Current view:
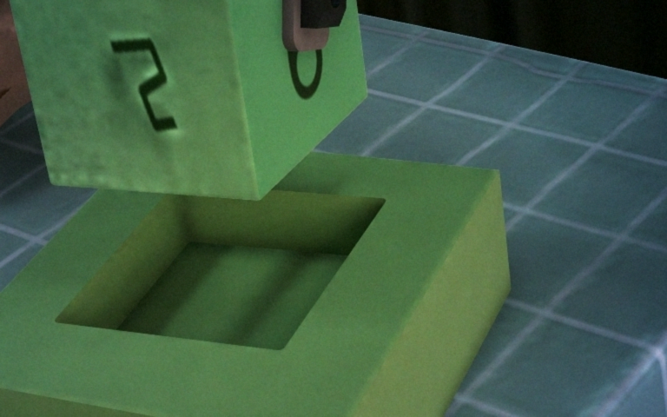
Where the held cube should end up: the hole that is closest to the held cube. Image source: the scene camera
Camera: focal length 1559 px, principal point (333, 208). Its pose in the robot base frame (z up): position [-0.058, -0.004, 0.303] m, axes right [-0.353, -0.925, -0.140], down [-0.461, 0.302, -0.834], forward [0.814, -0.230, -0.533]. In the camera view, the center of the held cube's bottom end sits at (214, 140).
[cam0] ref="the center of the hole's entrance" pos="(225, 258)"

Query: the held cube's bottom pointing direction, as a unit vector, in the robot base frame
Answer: [-0.09, 0.05, -0.99]

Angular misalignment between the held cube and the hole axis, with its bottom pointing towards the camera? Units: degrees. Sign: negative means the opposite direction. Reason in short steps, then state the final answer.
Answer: If it were straight, the held cube would be seen about 61° from end-on
It's seen about 67° from end-on
Its upper end leans 67 - 61 = 6° farther from the camera, so its bottom points closer to the camera
Answer: 6

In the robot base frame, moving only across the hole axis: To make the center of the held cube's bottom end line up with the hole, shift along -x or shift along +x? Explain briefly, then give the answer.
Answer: Move right ≈ -4.1 mm, along [-0.19, -0.98, 0.00]
Move farther from the camera ≈ -12.9 mm, along [0.98, -0.19, 0.00]
x: -4.1 × -0.19 + -12.9 × 0.98 = -11.9 mm
Answer: -x

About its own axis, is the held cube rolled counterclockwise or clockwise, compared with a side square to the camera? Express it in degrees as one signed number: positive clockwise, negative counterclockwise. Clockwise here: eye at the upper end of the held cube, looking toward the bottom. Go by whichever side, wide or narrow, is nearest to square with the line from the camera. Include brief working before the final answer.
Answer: Across its bottom, its midline runs from (118, 132) to (317, 148)
Square to the camera, that would run from (100, 159) to (327, 121)
So it's rolled about 33° clockwise
Answer: 33

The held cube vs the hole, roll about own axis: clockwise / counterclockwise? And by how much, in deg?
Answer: 1 deg clockwise

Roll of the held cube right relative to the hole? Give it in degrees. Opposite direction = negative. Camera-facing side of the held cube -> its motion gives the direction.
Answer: -1

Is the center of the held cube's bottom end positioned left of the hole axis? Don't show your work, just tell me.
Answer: No

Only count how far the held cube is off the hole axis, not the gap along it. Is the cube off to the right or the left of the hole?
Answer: It's off to the right.

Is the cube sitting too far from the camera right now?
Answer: Yes

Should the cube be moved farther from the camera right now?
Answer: No

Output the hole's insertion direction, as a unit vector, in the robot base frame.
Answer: [0.00, 0.00, -1.00]

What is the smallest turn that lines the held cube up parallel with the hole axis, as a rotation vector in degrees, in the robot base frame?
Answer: [-3, -5, 0]

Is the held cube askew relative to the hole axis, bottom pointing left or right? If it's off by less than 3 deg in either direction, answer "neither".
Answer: neither
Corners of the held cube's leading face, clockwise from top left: (49, 186), (179, 85), (369, 97), (256, 207)
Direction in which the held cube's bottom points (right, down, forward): [0.12, 0.89, 0.44]
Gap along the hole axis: 33.0 mm
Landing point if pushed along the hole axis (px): (234, 232)
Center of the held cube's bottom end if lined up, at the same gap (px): (205, 164)
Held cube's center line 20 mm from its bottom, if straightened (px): (202, 80)
